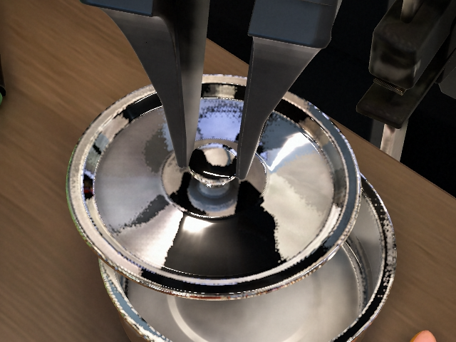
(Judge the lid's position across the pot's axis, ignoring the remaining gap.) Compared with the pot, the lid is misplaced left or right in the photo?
Left
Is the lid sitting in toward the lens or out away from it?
out
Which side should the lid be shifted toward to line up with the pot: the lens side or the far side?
the lens side
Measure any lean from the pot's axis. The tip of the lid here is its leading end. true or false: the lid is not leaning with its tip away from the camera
true
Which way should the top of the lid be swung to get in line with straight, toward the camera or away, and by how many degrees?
Toward the camera, 4°
